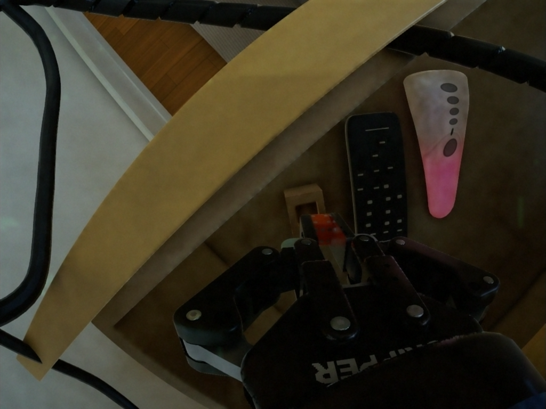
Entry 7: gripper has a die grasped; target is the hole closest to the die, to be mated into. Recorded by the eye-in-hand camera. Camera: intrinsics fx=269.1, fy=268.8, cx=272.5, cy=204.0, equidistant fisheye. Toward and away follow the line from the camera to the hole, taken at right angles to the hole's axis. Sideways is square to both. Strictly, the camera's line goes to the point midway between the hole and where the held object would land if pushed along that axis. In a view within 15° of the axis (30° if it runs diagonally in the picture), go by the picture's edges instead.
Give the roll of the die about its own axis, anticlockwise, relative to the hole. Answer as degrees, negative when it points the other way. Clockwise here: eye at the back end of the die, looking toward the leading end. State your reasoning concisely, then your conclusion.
Across its leading end, its midline runs from (306, 224) to (328, 223)
Matched to the hole, that would run from (306, 226) to (328, 221)
So it's rolled about 11° clockwise
So: -11

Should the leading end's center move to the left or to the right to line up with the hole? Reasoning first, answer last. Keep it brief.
Leading end at (317, 223), hole at (307, 214)
Gap along the axis ≈ 26.6 mm
Pushed straight in, it lands at (311, 212)
Its miss has a component of 4.6 px to the right
Scale that way ≈ 1.32 px/mm
Offset = 4.6 / 1.32 = 3.5 mm
So: left

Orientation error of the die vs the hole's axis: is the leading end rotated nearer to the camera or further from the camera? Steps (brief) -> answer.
If it were straight, the die would be seen about 21° from end-on
It's seen about 31° from end-on
Its back end leans 31 - 21 = 10° further from the camera, so its leading end points nearer to the camera
So: nearer

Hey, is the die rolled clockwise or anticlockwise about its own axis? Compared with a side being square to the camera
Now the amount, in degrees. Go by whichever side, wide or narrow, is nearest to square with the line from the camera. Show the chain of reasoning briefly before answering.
Across its leading end, its midline runs from (306, 224) to (328, 223)
Square to the camera, that would run from (307, 228) to (328, 219)
So it's rolled about 22° clockwise
So: 22° clockwise

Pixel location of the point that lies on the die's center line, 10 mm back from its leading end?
(320, 231)

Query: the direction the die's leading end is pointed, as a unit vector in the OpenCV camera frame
[-0.04, -0.41, 0.91]

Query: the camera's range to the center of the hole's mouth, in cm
20.4 cm

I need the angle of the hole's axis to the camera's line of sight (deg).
19

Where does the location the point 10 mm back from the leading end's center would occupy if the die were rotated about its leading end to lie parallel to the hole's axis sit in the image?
(320, 228)

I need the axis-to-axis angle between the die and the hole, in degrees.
10
